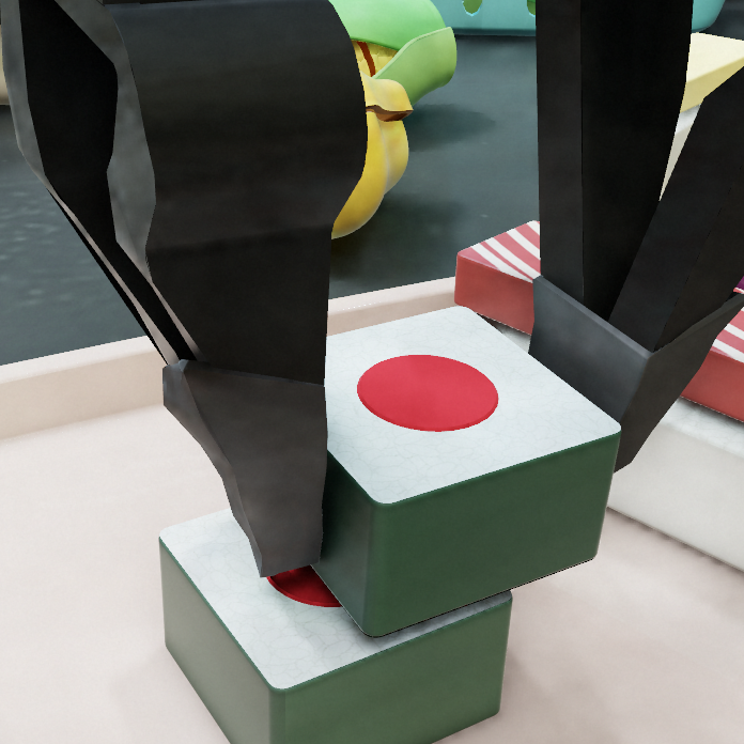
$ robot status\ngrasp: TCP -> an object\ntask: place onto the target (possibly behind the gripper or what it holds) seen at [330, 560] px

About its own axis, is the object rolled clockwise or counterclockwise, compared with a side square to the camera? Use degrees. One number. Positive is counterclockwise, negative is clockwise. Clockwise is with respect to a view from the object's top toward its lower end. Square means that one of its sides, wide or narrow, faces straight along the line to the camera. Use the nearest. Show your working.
Across its lower end, its midline runs from (299, 555) to (521, 484)
Square to the camera, that would run from (286, 504) to (547, 532)
So it's rolled about 36° counterclockwise
=> 36
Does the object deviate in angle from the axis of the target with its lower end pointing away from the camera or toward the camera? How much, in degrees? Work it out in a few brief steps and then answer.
Lower end at (415, 518)
20 mm back along its center line: (426, 398)
If it were straight, that would be at (423, 395)
The difference has a component of 3.3 px toward the camera
At about 3.78 px/mm, that's 3.3 / 3.78 = 0.9 mm
Its top leans asin(0.9 / 20) = 3° that way, so its lower end points away from the camera
=> away, 3°
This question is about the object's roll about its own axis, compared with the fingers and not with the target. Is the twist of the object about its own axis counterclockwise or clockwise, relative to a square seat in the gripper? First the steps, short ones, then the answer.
Across its lower end, its midline runs from (299, 555) to (521, 484)
Square in the fingers, that would run from (296, 552) to (524, 487)
So it's rolled about 2° counterclockwise
=> counterclockwise
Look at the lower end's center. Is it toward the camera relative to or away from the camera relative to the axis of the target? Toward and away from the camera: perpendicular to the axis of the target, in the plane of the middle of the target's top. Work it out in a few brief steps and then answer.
Lower end at (415, 518), target at (330, 560)
Gap along the axis ≈ 3.4 mm
Pushed straight on, it lands at (414, 538)
Its miss has a component of 26.8 px away from the camera
Scale that way ≈ 4.39 px/mm
Offset = 26.8 / 4.39 = 6.1 mm
=> away
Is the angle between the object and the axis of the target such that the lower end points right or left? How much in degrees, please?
left, 1°
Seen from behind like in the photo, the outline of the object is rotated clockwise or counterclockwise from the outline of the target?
clockwise
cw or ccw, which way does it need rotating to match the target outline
ccw
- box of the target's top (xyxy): [152, 460, 521, 693]
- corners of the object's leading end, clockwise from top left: (240, 480), (451, 421), (602, 559), (368, 645)
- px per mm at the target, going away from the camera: 4.5
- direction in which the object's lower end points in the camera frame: [-0.04, 0.86, 0.51]
